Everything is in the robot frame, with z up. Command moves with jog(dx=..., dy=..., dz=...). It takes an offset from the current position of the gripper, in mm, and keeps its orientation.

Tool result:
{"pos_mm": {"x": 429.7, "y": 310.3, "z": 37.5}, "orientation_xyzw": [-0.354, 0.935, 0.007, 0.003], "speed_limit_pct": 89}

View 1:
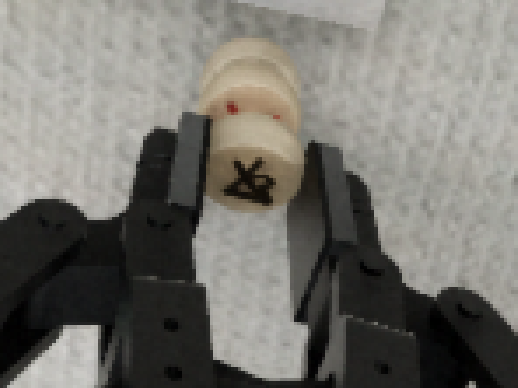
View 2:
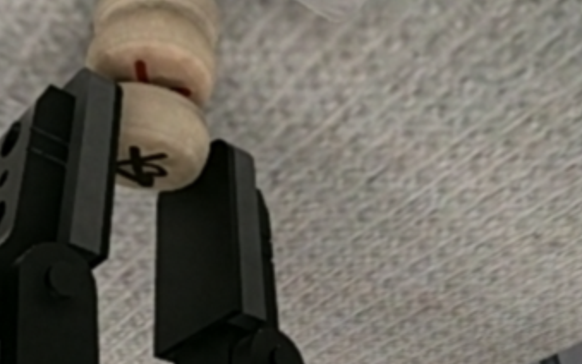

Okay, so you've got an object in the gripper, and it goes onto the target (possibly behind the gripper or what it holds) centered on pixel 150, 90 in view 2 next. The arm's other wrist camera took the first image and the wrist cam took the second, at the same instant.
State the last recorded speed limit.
89%

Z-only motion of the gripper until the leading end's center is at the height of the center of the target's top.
jog(dx=0.0, dy=0.0, dz=-3.2)
